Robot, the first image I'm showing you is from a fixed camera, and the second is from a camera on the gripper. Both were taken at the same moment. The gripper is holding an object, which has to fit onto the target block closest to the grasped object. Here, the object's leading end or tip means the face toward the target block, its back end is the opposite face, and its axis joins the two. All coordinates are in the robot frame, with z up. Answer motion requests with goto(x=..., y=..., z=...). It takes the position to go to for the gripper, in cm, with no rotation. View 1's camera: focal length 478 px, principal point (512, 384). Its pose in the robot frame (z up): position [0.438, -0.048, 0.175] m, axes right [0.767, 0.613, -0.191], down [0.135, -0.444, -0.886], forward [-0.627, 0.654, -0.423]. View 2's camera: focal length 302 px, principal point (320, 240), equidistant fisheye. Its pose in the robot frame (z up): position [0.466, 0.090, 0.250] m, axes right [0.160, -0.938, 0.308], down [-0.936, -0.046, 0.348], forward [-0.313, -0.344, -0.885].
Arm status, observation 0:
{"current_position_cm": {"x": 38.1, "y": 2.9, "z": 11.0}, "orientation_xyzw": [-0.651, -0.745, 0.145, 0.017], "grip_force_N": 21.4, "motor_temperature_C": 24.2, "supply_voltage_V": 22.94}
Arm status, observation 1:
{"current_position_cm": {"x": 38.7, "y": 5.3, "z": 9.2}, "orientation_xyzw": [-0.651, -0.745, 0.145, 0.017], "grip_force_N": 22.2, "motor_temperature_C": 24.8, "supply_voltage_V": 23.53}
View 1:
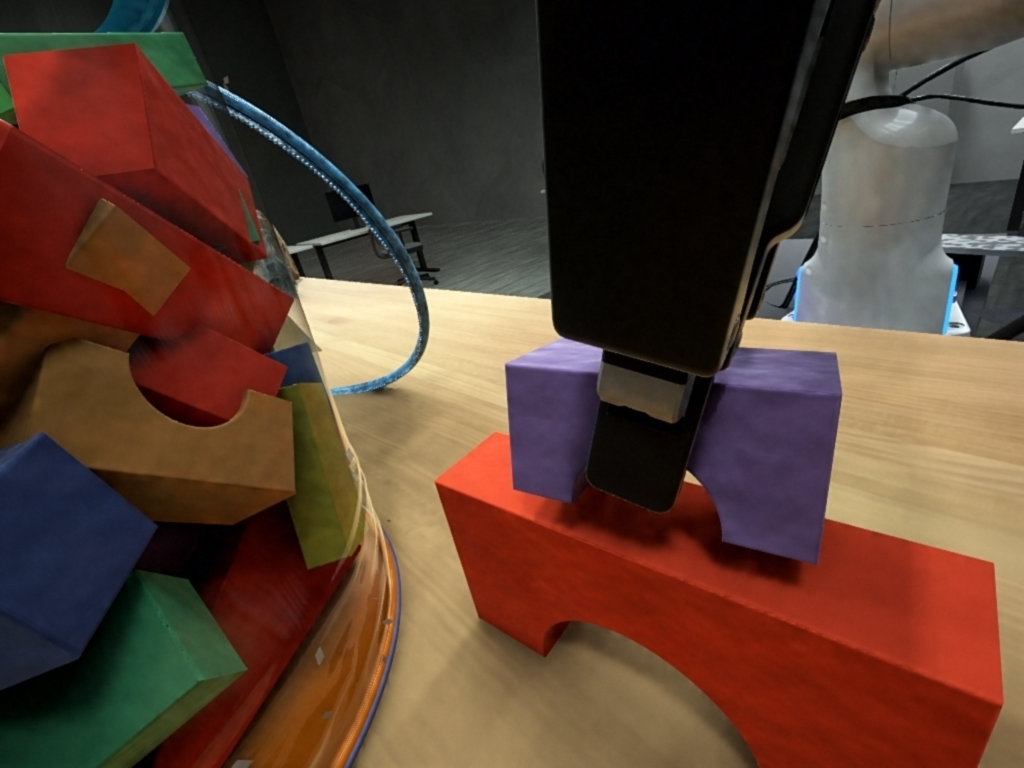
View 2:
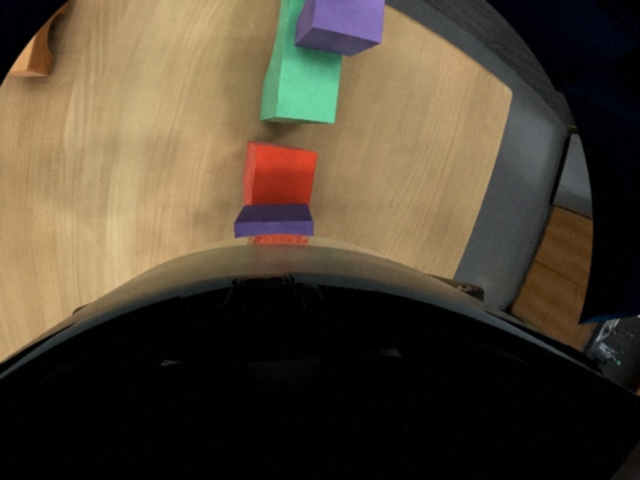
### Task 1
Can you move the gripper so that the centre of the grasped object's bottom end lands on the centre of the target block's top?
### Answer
goto(x=38.2, y=5.3, z=8.2)

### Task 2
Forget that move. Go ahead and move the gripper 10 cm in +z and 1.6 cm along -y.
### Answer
goto(x=38.7, y=3.7, z=19.2)

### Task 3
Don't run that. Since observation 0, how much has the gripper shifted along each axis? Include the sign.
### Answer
{"x": 0.6, "y": 2.4, "z": -1.8}
